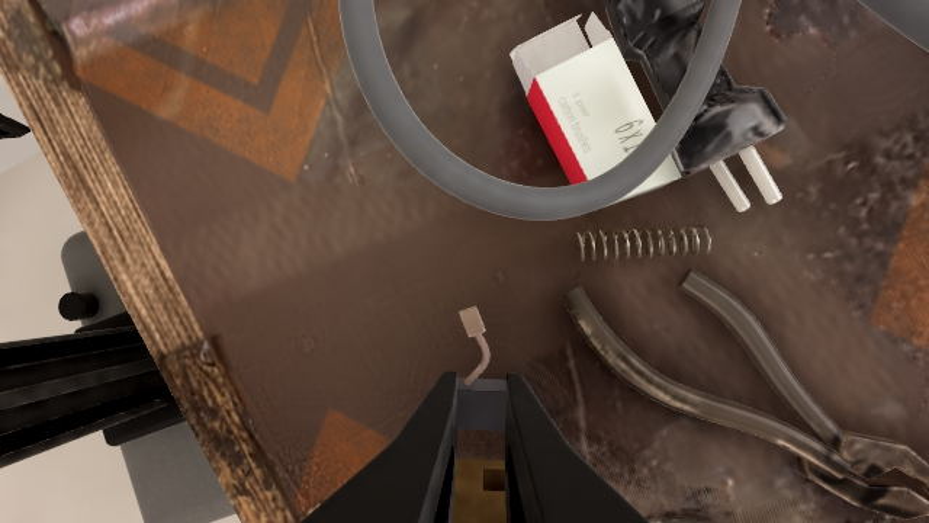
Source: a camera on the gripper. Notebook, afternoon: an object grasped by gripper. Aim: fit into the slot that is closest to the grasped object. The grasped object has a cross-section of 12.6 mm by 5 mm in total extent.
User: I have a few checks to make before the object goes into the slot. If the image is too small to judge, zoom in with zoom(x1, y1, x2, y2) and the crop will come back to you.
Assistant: zoom(330, 153, 700, 523)
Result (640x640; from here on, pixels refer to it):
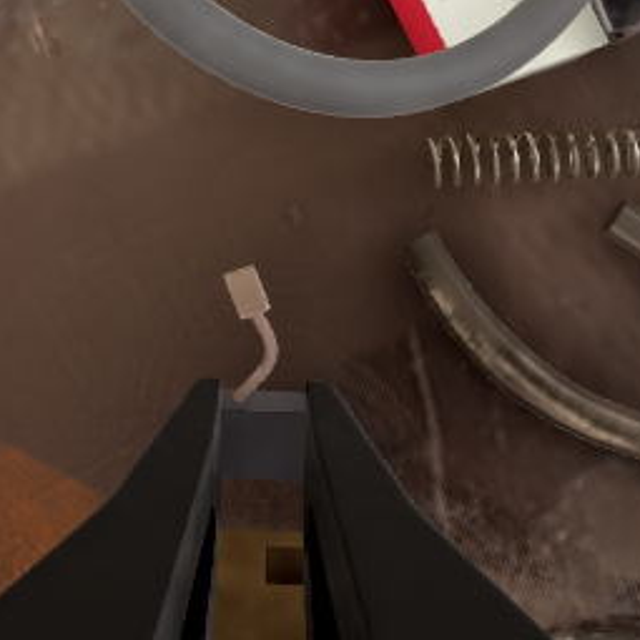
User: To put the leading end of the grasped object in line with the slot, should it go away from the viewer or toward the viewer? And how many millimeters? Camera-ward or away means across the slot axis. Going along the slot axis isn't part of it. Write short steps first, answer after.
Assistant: Leading end at (262, 469), slot at (316, 566)
Gap along the axis ≈ 24.1 mm
Pushed straight in, it lands at (261, 612)
Its miss has a component of 48.7 px toward the viewer
Scale that way ≈ 5.38 px/mm
Offset = 48.7 / 5.38 = 9.1 mm
Answer: away, 9.1 mm
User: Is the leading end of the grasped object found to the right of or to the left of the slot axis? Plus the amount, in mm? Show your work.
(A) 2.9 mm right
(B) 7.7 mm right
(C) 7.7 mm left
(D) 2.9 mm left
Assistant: Leading end at (262, 469), slot at (316, 566)
Gap along the axis ≈ 24.1 mm
Pushed straight in, it lands at (261, 612)
Its miss has a component of 54.0 px to the left
Scale that way ≈ 6.98 px/mm
Offset = 54.0 / 6.98 = 7.7 mm
Answer: C
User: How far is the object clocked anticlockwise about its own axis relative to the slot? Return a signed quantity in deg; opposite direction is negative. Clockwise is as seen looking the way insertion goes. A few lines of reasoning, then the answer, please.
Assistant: Across its leading end, its midline runs from (215, 466) to (310, 472)
Matched to the slot, that would run from (215, 468) to (310, 470)
So it's rolled about 5° clockwise
Answer: -5
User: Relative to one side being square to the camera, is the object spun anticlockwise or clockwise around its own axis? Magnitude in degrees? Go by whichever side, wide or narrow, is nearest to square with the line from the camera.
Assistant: clockwise, 6 degrees
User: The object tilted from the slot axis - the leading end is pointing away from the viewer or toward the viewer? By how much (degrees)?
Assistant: toward, 4 degrees
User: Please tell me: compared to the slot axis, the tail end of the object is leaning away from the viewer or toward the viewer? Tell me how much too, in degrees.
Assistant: away, 4 degrees
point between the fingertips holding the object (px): (263, 416)
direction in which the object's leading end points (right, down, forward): [0.02, 0.96, 0.29]
